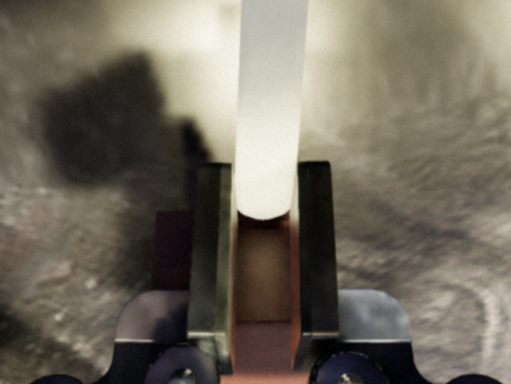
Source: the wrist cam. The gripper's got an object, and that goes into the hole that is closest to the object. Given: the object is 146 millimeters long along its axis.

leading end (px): (264, 216)
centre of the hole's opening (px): (272, 225)
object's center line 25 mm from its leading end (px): (264, 148)
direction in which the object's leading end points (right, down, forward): [0.00, 0.50, 0.86]
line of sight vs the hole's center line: 31 deg
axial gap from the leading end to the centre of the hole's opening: 4.9 mm
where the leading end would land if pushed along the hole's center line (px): (264, 228)
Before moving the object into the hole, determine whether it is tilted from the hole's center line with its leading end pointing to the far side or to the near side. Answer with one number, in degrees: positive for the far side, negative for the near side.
1
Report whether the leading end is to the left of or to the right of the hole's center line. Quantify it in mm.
2.0 mm left
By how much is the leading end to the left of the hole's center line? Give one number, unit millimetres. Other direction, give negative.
2.0
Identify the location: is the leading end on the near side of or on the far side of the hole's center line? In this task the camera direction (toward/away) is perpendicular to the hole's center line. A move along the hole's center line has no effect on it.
near side
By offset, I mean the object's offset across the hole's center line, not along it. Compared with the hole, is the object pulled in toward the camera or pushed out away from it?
Pulled in
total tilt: 1 deg
